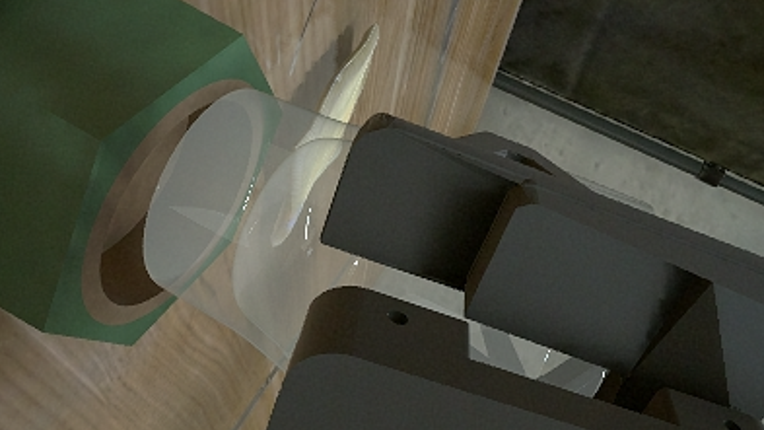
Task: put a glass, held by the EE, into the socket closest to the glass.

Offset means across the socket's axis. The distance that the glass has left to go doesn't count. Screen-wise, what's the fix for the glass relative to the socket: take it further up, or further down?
Take it further down on the screen.
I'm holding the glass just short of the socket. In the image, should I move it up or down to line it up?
down
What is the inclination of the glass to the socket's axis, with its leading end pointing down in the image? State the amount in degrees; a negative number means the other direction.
4
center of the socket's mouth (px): (184, 205)
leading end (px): (208, 186)
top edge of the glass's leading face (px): (257, 93)
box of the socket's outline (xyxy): [100, 100, 252, 305]
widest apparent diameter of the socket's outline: 235 px
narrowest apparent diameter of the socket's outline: 100 px
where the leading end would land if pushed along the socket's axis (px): (198, 181)
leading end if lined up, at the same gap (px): (194, 211)
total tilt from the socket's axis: 4 degrees
